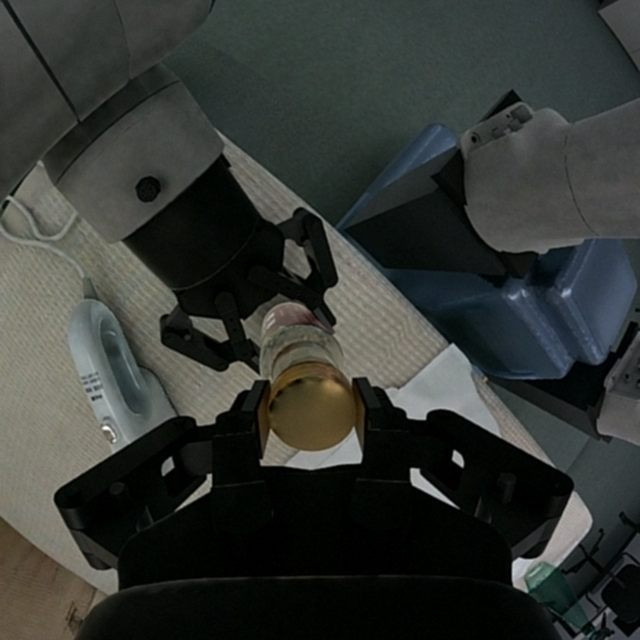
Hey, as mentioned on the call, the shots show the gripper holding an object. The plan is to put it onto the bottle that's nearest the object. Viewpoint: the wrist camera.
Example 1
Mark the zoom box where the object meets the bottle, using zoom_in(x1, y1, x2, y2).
zoom_in(250, 350, 390, 490)
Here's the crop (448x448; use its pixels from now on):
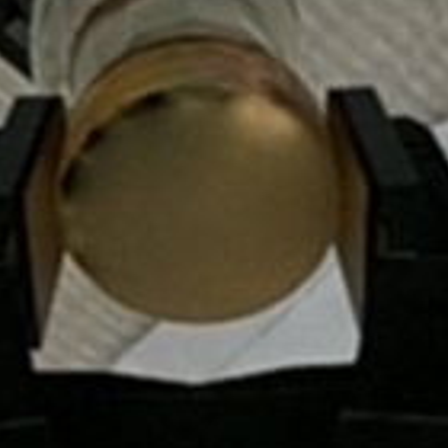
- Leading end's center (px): (197, 154)
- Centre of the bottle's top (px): (192, 121)
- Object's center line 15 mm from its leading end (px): (197, 205)
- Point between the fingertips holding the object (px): (196, 166)
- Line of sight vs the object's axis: 29°
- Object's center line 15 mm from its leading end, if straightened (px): (213, 195)
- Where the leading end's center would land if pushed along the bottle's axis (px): (190, 135)
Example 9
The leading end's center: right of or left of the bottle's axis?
Left
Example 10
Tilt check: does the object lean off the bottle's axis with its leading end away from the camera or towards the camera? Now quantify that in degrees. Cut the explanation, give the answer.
Towards, 3°
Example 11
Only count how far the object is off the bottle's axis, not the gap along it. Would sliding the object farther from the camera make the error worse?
Yes
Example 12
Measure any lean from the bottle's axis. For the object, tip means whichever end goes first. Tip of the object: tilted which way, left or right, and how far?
10° to the right
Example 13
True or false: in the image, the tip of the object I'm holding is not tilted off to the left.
True
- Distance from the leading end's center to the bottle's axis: 2.4 mm
